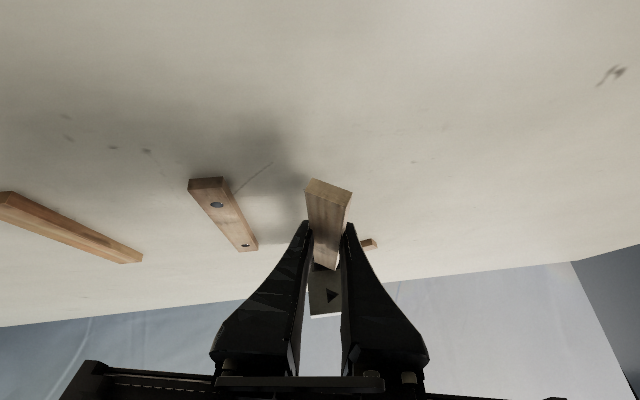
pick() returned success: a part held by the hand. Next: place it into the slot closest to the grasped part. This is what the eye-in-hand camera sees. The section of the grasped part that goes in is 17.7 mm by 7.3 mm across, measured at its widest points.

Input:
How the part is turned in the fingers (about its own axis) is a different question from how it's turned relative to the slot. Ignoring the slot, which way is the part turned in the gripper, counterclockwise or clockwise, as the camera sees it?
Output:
It's turned clockwise in the gripper.

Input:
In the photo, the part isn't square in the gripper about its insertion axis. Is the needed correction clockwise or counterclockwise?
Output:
Counterclockwise

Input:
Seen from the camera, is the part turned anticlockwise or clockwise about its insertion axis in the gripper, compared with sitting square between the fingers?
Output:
Clockwise

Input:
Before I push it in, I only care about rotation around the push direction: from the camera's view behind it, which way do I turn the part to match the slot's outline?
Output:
Counterclockwise

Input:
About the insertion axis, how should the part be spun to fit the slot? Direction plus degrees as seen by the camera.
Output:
CCW 31°

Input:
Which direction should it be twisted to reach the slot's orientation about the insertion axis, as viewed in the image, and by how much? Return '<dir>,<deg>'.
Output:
counterclockwise,31
